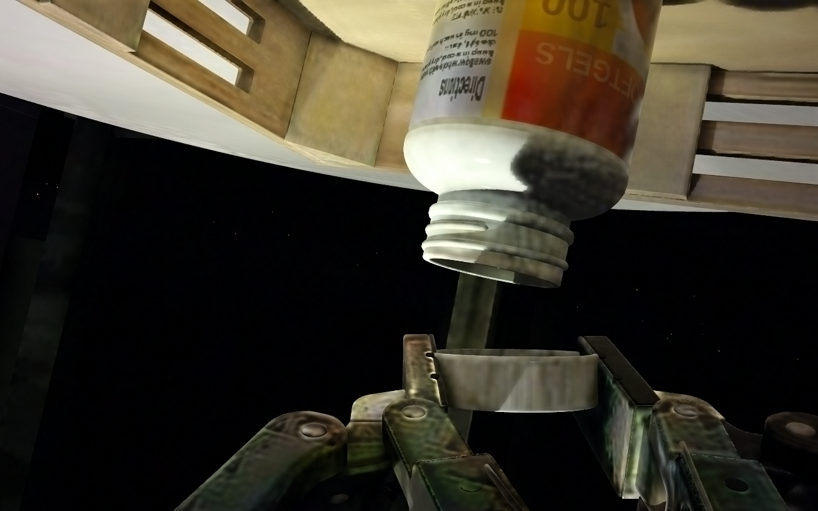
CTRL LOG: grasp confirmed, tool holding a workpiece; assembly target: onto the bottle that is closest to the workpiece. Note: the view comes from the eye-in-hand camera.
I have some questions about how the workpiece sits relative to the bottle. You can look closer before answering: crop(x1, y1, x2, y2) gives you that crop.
crop(350, 150, 680, 480)
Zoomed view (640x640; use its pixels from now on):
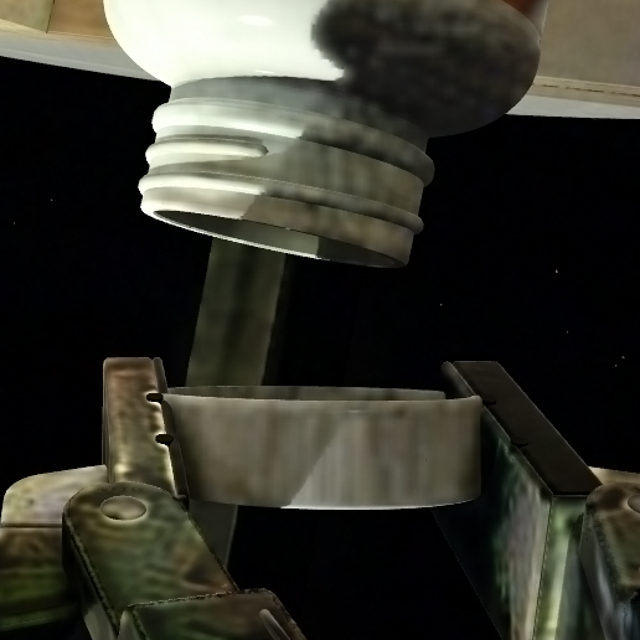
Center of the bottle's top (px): (272, 238)
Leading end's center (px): (312, 392)
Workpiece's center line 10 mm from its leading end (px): (312, 476)
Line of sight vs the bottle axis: 85 deg
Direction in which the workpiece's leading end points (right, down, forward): [0.01, -1.00, 0.10]
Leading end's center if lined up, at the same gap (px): (242, 376)
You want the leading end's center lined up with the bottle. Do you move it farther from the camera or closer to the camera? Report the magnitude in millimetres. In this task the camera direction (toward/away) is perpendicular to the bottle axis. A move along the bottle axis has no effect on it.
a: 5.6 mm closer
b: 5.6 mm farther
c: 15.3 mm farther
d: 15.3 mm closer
b
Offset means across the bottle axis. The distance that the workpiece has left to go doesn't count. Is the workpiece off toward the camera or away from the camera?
toward the camera
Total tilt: 12 deg
